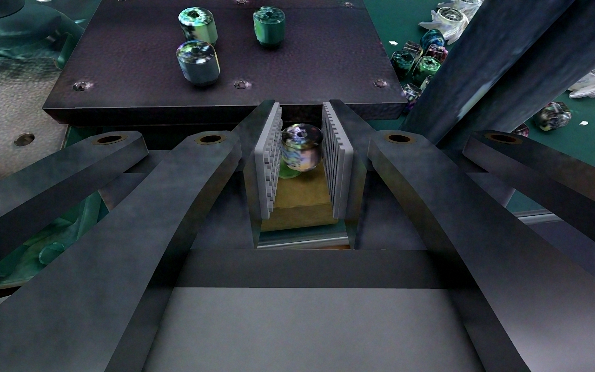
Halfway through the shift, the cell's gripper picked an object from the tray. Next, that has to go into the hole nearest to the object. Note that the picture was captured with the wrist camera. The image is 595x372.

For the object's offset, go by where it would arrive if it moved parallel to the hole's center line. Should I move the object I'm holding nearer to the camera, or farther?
I should move it farther.

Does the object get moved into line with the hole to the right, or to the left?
left

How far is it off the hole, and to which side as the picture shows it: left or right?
9 mm to the right

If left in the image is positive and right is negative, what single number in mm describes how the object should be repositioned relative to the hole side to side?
+9 mm

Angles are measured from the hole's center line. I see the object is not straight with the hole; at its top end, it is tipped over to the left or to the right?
It is tipped to the left.

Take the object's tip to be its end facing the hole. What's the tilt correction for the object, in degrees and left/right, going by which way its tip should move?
6° left

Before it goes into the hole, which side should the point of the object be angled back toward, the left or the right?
It should be angled back toward the left.

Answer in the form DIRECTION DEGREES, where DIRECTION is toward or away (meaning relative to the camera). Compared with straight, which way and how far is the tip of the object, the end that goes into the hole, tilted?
toward 15

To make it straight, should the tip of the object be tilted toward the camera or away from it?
The tip should be tilted 15° away from the camera.
